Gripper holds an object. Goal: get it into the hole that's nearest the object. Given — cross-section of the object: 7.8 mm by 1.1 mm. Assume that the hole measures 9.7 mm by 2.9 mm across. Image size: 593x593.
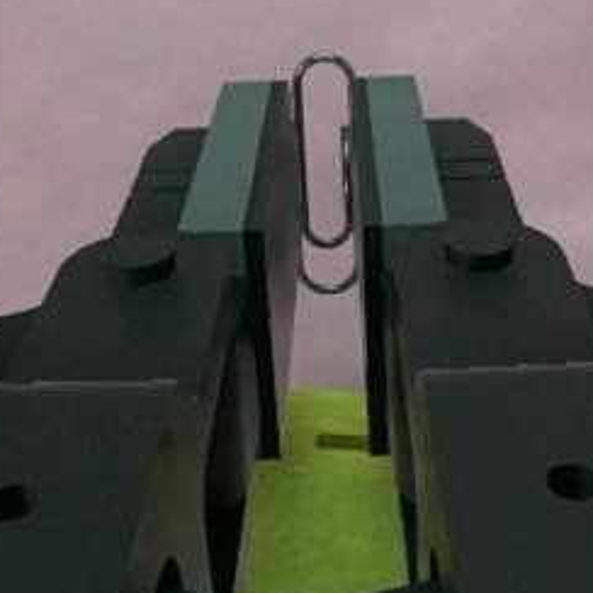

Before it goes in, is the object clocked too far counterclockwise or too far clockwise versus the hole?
counterclockwise
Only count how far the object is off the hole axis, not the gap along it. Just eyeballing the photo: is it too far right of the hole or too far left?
It's too far left.
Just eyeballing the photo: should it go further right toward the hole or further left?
It should go further right.
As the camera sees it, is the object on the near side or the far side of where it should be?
the far side
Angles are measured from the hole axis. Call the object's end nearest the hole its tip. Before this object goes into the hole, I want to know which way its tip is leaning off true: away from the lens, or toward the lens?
Toward the lens
